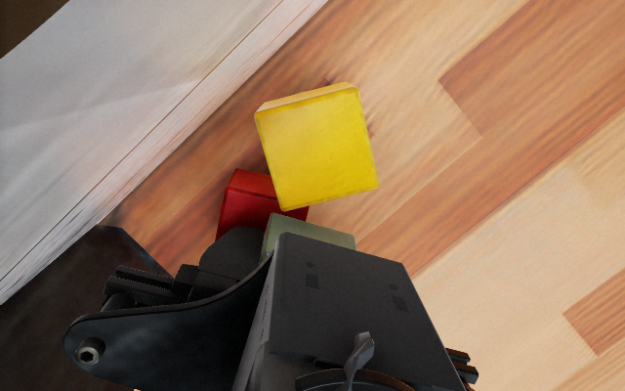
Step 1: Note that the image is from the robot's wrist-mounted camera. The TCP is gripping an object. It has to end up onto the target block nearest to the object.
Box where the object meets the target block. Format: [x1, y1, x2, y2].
[180, 60, 510, 390]
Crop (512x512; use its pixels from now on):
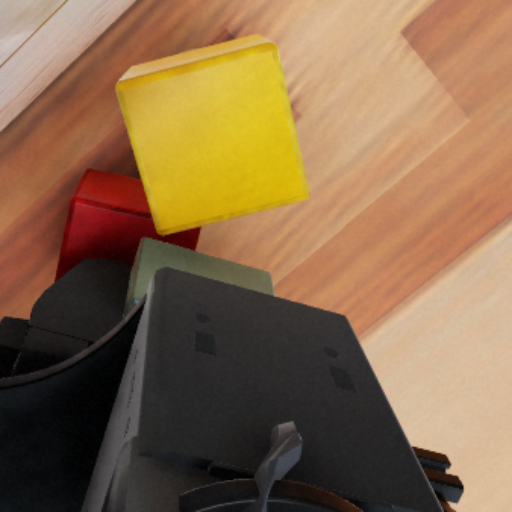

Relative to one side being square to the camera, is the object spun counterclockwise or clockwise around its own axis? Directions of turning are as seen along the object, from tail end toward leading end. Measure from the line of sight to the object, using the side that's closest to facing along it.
clockwise

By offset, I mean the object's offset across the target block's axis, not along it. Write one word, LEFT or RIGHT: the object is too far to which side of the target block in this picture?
RIGHT

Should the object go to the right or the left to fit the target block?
It should go to the left.

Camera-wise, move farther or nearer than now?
Nearer

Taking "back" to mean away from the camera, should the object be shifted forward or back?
forward

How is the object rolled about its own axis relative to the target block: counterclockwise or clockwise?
clockwise

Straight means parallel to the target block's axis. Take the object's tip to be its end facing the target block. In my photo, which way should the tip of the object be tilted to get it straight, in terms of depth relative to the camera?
Away from the camera
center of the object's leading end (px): [187, 310]
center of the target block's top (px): [123, 271]
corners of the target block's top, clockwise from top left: [70, 196], [202, 225], [173, 341], [47, 316]
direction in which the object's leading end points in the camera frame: [-0.01, -0.36, 0.93]
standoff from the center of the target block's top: 8.2 mm
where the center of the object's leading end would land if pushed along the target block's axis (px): [187, 296]
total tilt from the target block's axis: 5 degrees
